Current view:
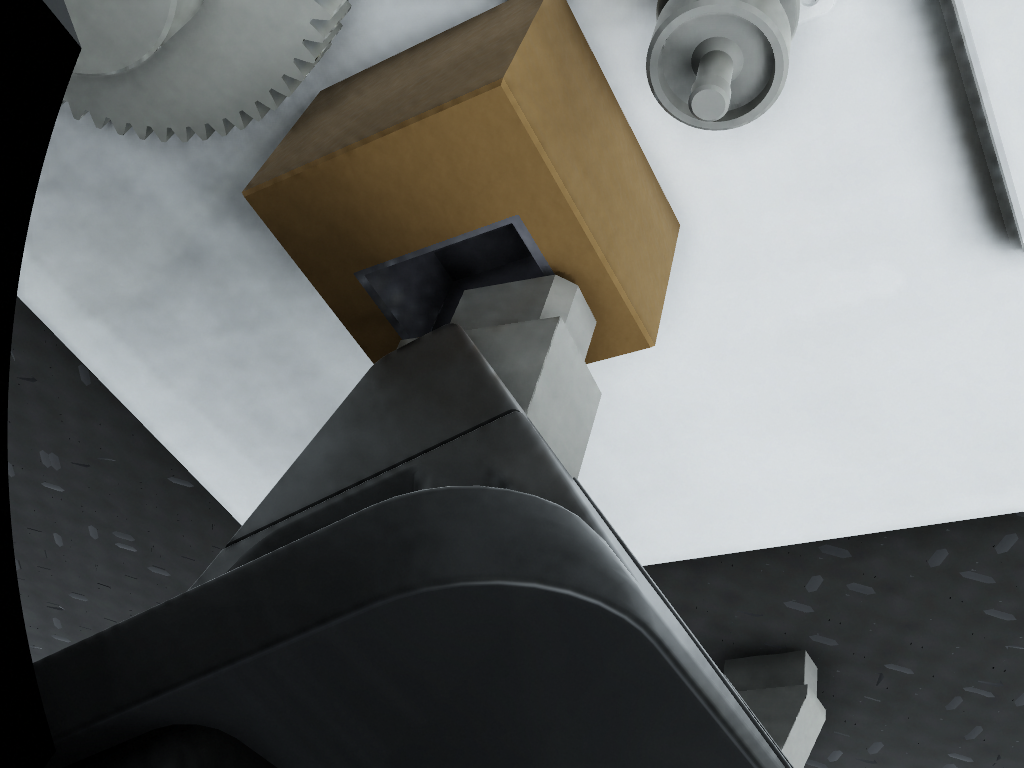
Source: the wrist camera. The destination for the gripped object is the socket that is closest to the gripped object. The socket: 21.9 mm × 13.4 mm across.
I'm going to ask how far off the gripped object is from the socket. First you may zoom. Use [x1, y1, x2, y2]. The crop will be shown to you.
[170, 0, 750, 580]
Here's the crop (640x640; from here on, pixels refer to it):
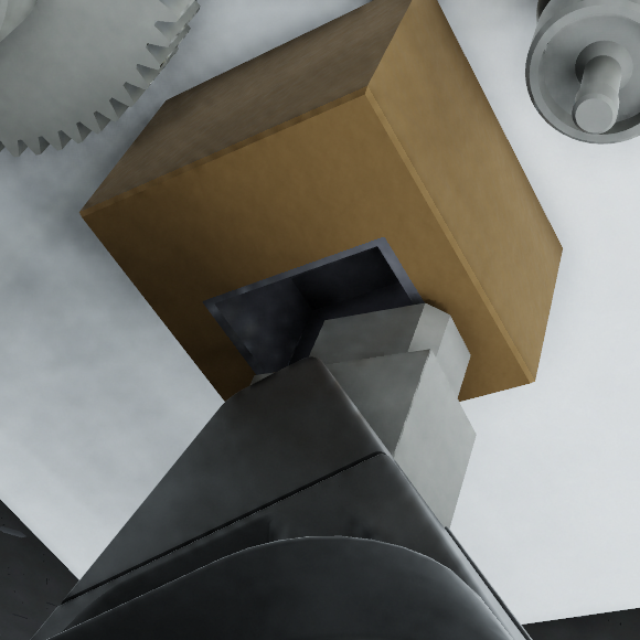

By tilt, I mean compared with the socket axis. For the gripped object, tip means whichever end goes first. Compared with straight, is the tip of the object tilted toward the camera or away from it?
The tip is tilted 5° toward the camera.

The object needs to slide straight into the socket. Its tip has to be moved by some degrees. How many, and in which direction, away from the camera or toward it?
5 degrees, away from the camera.

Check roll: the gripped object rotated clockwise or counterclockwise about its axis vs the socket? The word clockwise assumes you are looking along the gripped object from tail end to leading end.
Clockwise

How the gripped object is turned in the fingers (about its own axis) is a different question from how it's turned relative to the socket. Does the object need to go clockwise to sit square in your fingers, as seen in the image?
No

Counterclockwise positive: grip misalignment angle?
-6°
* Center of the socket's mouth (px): [323, 322]
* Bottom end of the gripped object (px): [389, 339]
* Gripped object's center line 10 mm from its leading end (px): [364, 404]
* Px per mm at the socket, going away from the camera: 6.7
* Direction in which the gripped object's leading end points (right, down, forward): [0.27, -0.72, 0.64]

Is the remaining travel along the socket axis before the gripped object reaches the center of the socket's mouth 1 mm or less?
Yes
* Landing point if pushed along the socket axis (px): [391, 334]
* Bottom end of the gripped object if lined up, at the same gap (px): [321, 327]
